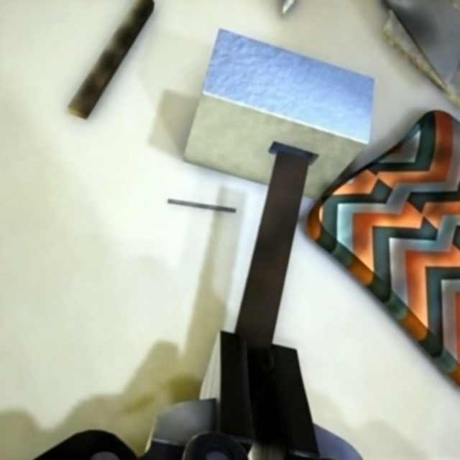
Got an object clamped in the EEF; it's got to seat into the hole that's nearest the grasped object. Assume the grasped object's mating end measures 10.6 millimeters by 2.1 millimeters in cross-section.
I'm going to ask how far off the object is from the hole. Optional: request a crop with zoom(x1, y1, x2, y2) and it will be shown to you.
zoom(170, 20, 410, 260)
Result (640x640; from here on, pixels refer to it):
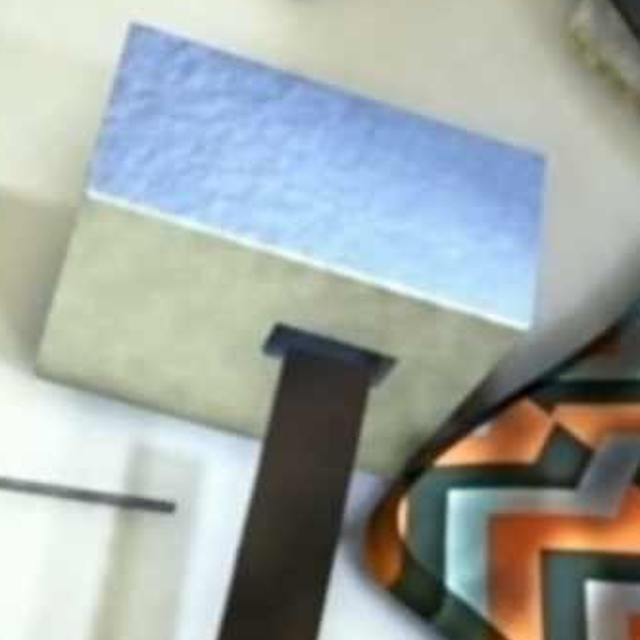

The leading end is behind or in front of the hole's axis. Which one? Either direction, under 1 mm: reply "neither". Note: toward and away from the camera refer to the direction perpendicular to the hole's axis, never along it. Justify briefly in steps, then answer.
Leading end at x=329, y=357, hole at x=328, y=356
Gap along the axis ≈ 6.8 mm
Pushed straight in, it lands at x=337, y=310
Its miss has a component of 47.1 px toward the viewer
Scale that way ≈ 4.72 px/mm
Offset = 47.1 / 4.72 = 10.0 mm
So: in front

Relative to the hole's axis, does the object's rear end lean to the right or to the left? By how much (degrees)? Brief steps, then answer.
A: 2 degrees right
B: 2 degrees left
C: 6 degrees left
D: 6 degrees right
Leading end at x=329, y=357
30 mm back along its center line: x=278, y=597
If it were straight, that would be at x=290, y=589
The difference has a component of 10.6 px to the left
At about 9.24 px/mm, that's 10.6 / 9.24 = 1.1 mm
Its rear end leans asin(1.1 / 30) = 2° that way, so its leading end points to the right
So: B

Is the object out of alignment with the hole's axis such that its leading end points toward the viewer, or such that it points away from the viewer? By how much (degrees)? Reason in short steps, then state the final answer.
Leading end at x=329, y=357
30 mm back along its center line: x=278, y=597
If it were straight, that would be at x=290, y=589
The difference has a component of 11.8 px away from the viewer
At about 3.67 px/mm, that's 11.8 / 3.67 = 3.2 mm
Its rear end leans asin(3.2 / 30) = 6° that way, so its leading end points toward the viewer
So: 6 degrees toward

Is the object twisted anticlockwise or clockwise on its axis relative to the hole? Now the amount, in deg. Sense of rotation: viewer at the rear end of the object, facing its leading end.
1 degree anticlockwise

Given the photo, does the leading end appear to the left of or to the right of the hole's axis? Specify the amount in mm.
0.2 mm right

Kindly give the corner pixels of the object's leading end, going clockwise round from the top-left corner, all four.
x=289, y=341, x=374, y=366, x=368, y=374, x=284, y=348

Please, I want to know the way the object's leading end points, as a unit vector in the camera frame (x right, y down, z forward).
[0.22, -0.93, 0.30]

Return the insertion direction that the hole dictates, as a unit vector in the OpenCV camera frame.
[0.19, -0.89, 0.41]
